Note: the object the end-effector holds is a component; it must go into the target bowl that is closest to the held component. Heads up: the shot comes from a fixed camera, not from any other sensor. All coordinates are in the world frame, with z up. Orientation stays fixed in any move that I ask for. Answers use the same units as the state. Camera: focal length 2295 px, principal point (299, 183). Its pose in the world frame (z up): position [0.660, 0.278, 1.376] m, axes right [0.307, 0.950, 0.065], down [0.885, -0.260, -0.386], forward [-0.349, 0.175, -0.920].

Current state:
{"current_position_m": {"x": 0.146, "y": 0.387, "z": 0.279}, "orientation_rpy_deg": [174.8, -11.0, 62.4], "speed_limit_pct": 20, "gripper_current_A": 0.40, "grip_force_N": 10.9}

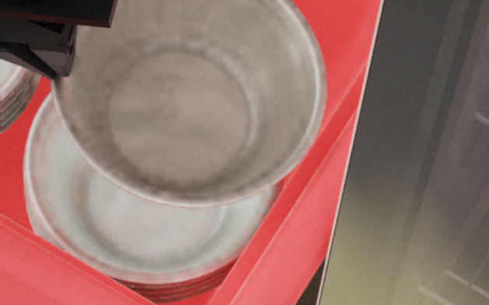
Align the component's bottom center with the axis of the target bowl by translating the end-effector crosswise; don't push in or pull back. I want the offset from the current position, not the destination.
{"x": 0.004, "y": -0.013, "z": 0.000}

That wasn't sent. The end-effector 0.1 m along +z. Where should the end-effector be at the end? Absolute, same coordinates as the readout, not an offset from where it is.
{"x": 0.146, "y": 0.387, "z": 0.379}
